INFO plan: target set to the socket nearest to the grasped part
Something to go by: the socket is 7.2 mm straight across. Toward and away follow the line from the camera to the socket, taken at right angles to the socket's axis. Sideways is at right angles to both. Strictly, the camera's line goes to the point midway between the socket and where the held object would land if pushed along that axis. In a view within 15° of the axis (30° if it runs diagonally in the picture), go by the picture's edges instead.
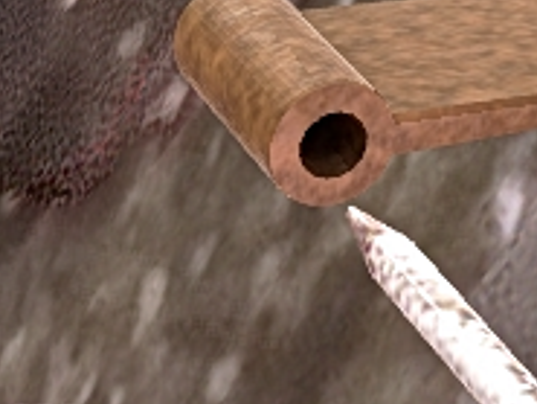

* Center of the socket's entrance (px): [333, 145]
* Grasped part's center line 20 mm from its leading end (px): [443, 319]
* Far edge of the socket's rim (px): [353, 168]
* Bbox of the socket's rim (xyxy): [299, 112, 367, 178]
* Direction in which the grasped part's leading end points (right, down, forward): [-0.51, -0.52, 0.69]
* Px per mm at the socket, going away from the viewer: 8.3
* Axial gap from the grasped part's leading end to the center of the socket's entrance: 12.3 mm
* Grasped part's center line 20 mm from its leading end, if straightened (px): [443, 316]
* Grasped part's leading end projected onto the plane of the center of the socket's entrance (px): [301, 155]
